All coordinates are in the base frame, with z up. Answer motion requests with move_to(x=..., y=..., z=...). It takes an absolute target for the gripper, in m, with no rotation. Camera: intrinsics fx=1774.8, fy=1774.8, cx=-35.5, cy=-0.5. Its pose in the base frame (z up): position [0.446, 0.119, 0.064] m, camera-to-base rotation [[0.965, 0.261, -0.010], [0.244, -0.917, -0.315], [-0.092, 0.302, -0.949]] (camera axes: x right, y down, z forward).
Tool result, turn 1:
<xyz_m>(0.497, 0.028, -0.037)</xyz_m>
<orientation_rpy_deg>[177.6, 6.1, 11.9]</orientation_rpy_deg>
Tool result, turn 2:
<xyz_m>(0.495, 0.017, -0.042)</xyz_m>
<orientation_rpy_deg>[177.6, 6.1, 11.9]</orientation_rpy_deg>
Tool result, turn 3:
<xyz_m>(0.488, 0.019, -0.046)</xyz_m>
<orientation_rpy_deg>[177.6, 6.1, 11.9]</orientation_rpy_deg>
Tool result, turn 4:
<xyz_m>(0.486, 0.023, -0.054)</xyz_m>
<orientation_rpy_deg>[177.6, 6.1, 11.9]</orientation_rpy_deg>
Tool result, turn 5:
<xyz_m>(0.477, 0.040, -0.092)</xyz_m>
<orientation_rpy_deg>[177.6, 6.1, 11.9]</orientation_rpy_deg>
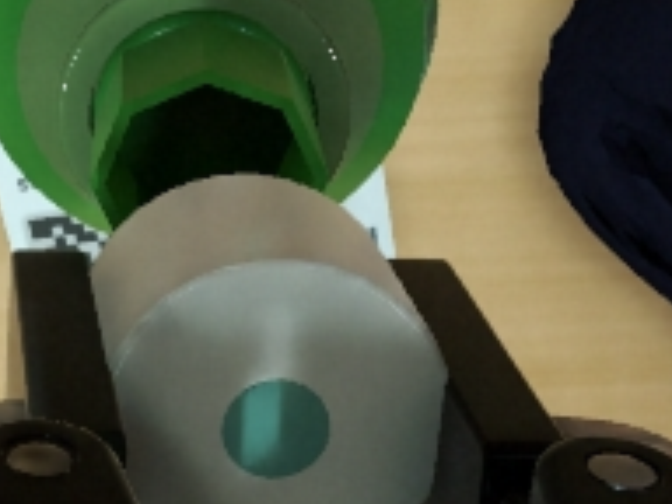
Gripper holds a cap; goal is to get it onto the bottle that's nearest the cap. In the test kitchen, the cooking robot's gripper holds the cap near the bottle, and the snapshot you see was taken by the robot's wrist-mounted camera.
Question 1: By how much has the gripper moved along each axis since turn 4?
(-0.009, 0.017, -0.038)

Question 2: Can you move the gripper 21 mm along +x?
move_to(x=0.498, y=0.040, z=-0.092)
